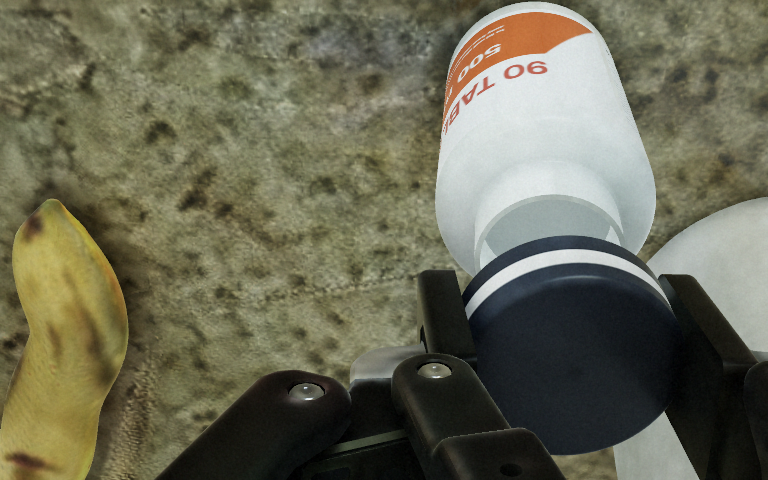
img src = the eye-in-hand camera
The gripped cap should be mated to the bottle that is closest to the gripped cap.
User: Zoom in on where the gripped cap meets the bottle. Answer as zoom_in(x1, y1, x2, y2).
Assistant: zoom_in(360, 80, 700, 420)
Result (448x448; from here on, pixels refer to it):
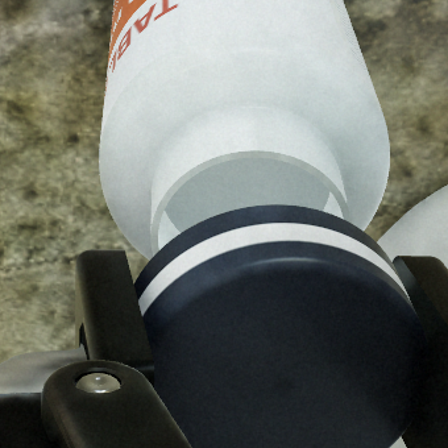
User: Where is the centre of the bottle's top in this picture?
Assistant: [250, 238]
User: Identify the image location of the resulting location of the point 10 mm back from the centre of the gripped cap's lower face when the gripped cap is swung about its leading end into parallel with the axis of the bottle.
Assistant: [267, 368]
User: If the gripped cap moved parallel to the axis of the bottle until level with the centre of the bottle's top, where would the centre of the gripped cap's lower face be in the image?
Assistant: [251, 237]
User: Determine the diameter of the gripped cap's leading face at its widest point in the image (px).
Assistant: 283 px
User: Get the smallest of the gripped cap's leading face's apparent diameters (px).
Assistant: 226 px
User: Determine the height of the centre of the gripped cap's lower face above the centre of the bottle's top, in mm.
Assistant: 22.9 mm
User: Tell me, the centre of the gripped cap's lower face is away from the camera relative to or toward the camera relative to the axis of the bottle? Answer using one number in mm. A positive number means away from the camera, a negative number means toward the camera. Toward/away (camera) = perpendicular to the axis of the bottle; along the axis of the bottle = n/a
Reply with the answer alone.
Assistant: -0.1
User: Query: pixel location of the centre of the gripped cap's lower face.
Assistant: [261, 323]
